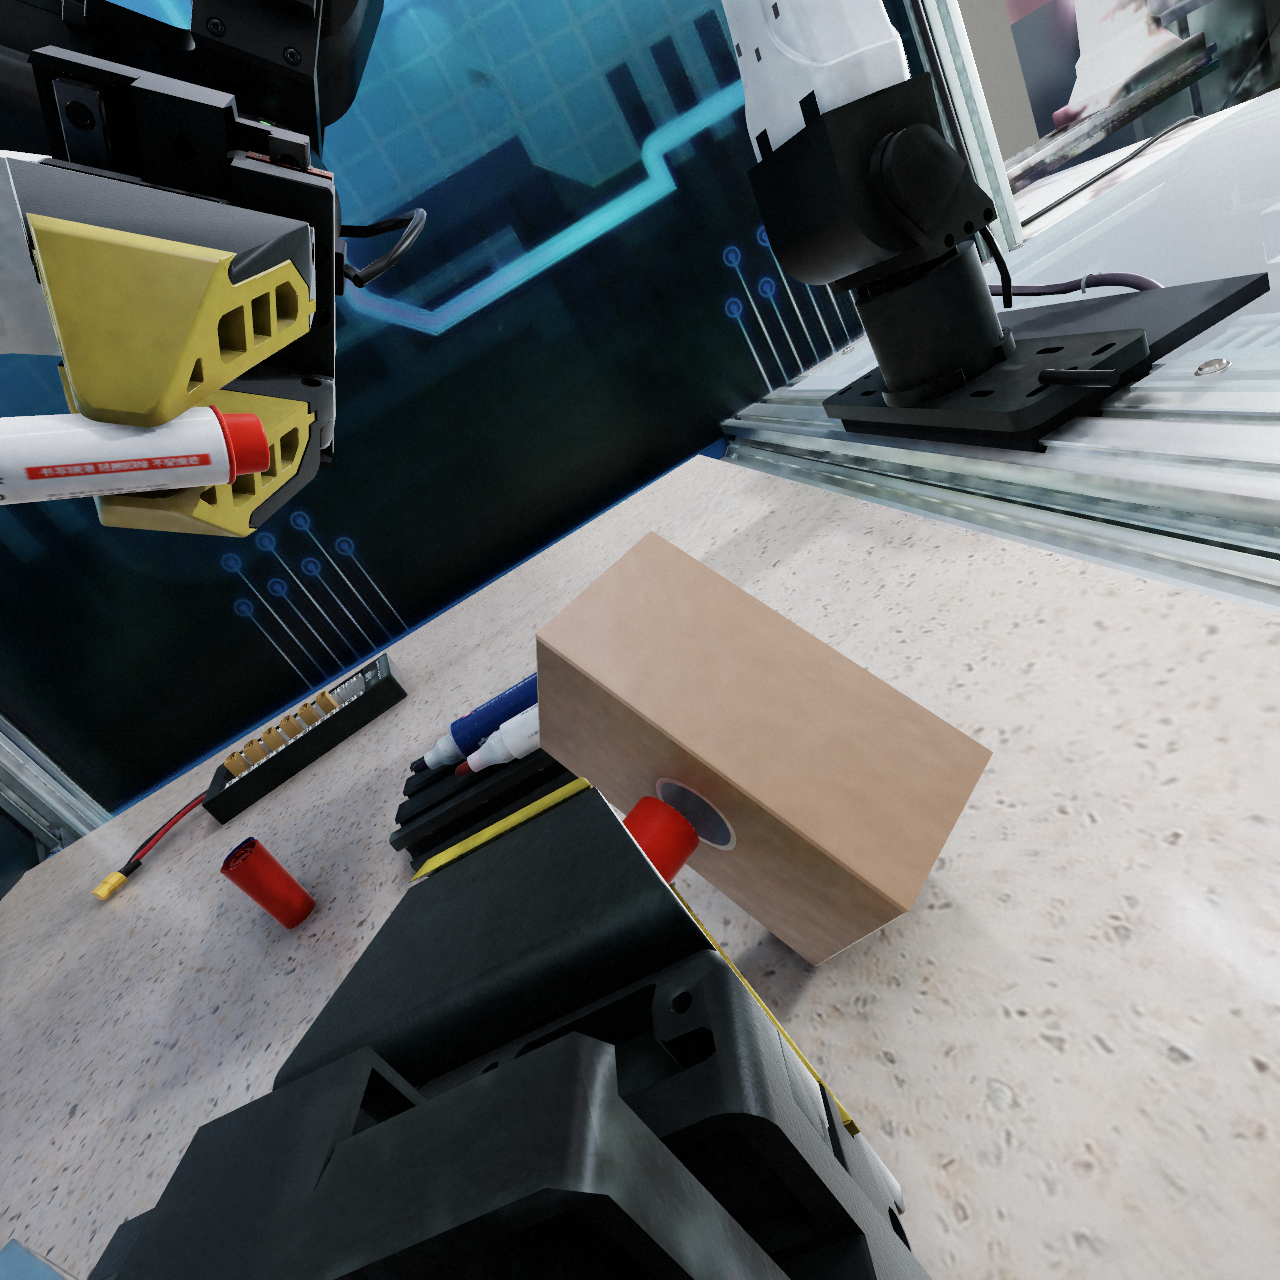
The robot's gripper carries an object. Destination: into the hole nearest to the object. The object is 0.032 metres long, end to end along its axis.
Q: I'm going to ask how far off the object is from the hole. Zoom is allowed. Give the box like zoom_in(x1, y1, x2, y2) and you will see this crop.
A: zoom_in(600, 710, 790, 900)
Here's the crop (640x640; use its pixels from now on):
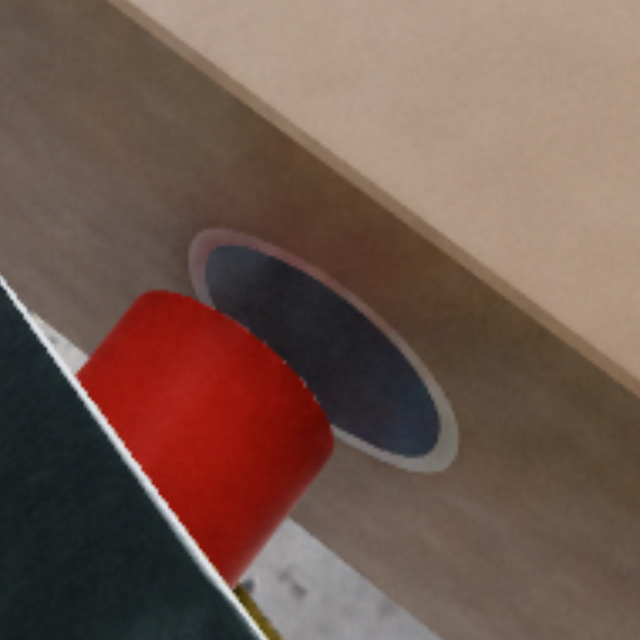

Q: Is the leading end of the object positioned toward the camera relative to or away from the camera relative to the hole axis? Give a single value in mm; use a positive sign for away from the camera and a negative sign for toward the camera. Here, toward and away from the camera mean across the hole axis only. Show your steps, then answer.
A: Leading end at [233, 375], hole at [319, 352]
Gap along the axis ≈ 3.8 mm
Pushed straight in, it lands at [269, 331]
Its miss has a component of 16.5 px away from the camera
Scale that way ≈ 5.95 px/mm
Offset = 16.5 / 5.95 = 2.8 mm
=> 2.8

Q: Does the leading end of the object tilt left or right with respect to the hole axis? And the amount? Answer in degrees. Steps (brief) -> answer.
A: Leading end at [233, 375]
10 mm back along its center line: [139, 498]
If it were straight, that would be at [136, 497]
The difference has a component of 2.4 px right
At about 16.69 px/mm, that's 2.4 / 16.69 = 0.1 mm
Its tail end leans asin(0.1 / 10) = 1° that way, so its leading end points left
=> left, 1 degree

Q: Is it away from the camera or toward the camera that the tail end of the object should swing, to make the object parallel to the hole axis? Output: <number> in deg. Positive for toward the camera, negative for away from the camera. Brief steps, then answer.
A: Leading end at [233, 375]
10 mm back along its center line: [139, 498]
If it were straight, that would be at [136, 497]
The difference has a component of 0.5 px toward the camera
At about 4.91 px/mm, that's 0.5 / 4.91 = 0.1 mm
Its tail end leans asin(0.1 / 10) = 1° that way, so its leading end points away from the camera
=> -1
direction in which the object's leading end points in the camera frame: [0.60, -0.62, 0.50]
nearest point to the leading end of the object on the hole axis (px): [284, 397]
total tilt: 1 degree
